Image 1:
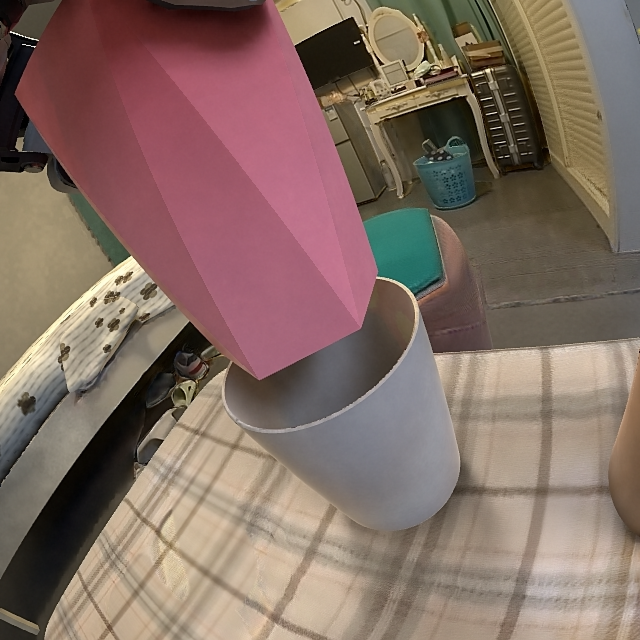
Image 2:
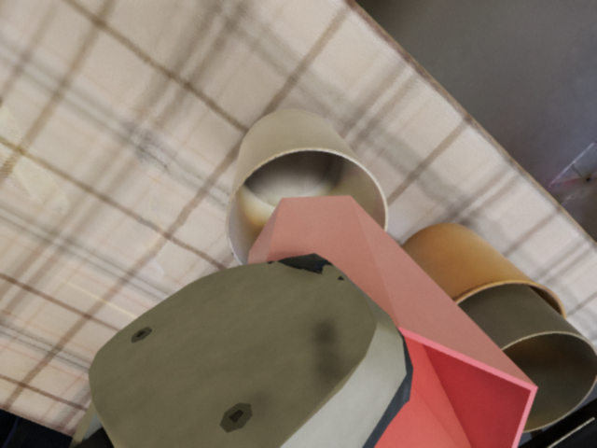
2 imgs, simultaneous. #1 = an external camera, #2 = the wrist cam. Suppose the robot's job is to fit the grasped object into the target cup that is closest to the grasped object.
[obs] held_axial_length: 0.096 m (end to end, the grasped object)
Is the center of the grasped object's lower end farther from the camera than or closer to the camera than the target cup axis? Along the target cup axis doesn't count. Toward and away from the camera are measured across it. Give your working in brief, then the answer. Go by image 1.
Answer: Image 1: leading end at (297,313), target cup at (311,341)
Image 2: leading end at (314,248), target cup at (308,226)
Let g be the gap along the axis, d the offset away from image 1's camera, and s the offset to the right in image 1
s ≈ 0.8 mm
In image 1 it looks 9.4 mm out along the axis: 0.85 g + 0.53 d = 9.4
In image 2 it looks 9.8 mm out along the axis: 0.47 g - 0.87 d + 0.11 s = 9.8
Solving: g = 13.5 mm, d = -3.9 mm
So: Closer
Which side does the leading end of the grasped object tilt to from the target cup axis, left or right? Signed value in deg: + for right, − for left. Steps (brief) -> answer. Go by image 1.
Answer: Leading end at (297,313)
50 mm back along its center line: (211,163)
If it were straight, that would be at (207,164)
The difference has a component of 3.9 px right
At about 3.88 px/mm, that's 3.9 / 3.88 = 1.0 mm
Its back end leans asin(1.0 / 50) = 1° that way, so its leading end points left
So: -1
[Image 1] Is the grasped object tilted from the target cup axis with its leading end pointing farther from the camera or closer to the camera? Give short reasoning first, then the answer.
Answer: If it were straight, the grasped object would be seen about 64° from end-on
It's seen about 65° from end-on
Its back end leans 65 - 64 = 1° farther from the camera, so its leading end points closer to the camera
So: Closer
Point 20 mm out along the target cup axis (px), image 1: (282,293)
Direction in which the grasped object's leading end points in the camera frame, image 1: [0.43, 0.77, 0.47]
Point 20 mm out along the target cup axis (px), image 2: (313,249)
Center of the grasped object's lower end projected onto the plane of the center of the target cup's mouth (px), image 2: (310,233)
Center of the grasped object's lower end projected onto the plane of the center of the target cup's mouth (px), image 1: (317,345)
